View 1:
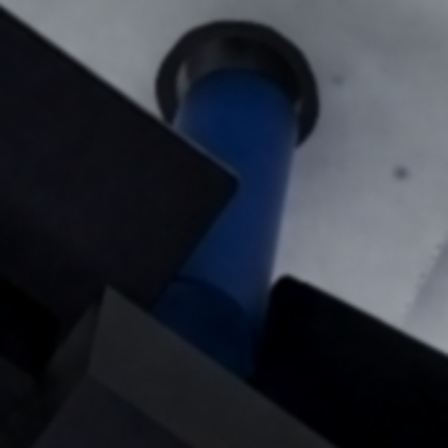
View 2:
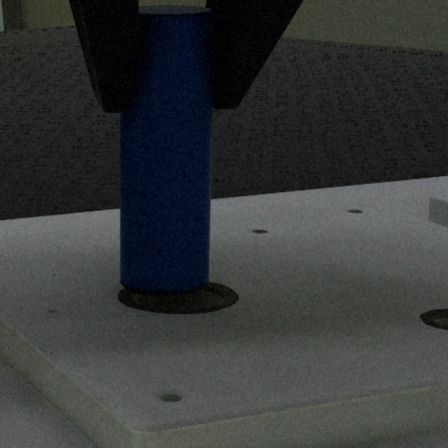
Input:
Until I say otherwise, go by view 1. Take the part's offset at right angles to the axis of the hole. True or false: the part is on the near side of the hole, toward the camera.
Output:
False
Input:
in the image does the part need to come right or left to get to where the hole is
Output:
left
